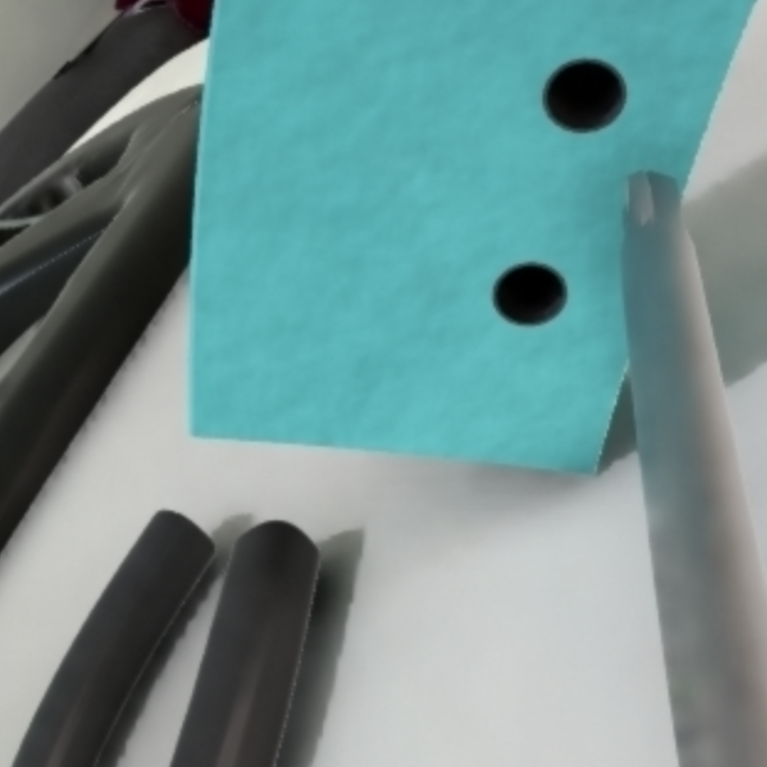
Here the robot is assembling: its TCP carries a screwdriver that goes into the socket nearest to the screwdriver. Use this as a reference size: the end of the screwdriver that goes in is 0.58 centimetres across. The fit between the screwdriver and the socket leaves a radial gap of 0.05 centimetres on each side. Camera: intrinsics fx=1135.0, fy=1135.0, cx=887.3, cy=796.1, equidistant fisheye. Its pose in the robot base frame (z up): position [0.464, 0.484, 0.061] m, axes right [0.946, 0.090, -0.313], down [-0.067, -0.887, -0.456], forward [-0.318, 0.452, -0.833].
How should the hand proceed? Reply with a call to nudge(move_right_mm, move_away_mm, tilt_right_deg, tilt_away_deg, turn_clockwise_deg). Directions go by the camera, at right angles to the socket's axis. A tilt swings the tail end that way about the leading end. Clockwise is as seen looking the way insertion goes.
nudge(-4.8, -5.5, 0, 1, 0)
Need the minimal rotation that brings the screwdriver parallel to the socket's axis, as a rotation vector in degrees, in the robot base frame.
[1, 0, 0]
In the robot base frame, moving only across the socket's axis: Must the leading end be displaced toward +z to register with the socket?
Yes
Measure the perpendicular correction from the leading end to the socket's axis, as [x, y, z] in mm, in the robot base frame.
[-2.3, -0.8, 6.9]
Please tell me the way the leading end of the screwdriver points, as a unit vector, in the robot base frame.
[-0.33, 0.94, -0.02]
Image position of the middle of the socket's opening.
(584, 96)
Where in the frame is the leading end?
(645, 176)
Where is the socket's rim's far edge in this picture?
(587, 129)
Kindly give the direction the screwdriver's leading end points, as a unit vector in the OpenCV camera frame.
[-0.22, -0.81, 0.55]
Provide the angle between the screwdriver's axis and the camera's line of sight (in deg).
23
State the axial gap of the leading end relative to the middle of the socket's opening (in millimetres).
8.0
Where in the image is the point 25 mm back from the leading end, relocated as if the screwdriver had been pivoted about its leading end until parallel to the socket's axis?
(666, 319)
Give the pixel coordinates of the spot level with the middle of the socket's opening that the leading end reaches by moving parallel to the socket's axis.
(640, 142)
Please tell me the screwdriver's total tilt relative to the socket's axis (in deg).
1
